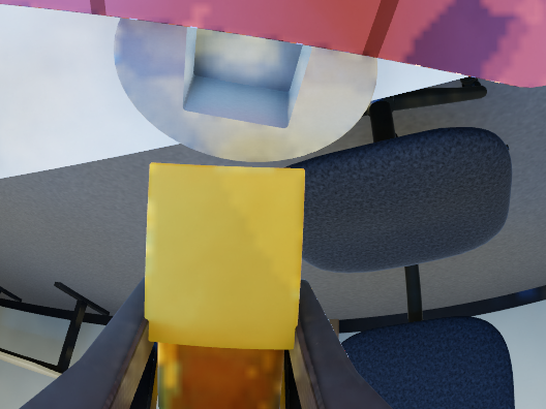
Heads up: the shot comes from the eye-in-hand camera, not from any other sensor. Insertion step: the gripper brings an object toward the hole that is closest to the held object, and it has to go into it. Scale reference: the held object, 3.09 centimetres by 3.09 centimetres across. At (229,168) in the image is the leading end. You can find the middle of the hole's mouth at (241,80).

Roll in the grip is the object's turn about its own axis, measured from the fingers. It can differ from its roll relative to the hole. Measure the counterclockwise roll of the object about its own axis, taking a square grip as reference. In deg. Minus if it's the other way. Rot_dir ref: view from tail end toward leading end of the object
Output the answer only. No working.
2
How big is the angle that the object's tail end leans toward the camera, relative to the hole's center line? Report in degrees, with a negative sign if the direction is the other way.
-34
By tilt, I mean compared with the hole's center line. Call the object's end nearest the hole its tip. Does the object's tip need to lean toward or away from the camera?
It needs to lean away from the camera.
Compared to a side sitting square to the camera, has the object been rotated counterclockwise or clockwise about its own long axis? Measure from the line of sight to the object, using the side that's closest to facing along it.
counterclockwise
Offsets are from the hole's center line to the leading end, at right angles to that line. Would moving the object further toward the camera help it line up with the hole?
Yes
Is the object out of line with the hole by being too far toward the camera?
No
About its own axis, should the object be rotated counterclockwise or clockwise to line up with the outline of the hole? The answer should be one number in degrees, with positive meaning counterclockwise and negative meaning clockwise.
-6
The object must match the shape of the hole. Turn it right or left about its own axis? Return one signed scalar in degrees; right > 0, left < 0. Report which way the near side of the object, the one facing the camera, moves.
6
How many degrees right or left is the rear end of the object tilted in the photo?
8° right.
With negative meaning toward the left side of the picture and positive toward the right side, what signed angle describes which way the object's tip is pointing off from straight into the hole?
-8°
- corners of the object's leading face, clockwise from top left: (148,162), (306,168), (289,171), (174,167)
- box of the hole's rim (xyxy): [182, 23, 313, 129]
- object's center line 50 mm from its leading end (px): (221,370)
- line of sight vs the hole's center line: 42°
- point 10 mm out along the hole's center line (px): (237,107)
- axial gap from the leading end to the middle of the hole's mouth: 27.6 mm
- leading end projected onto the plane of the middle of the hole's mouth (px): (243,87)
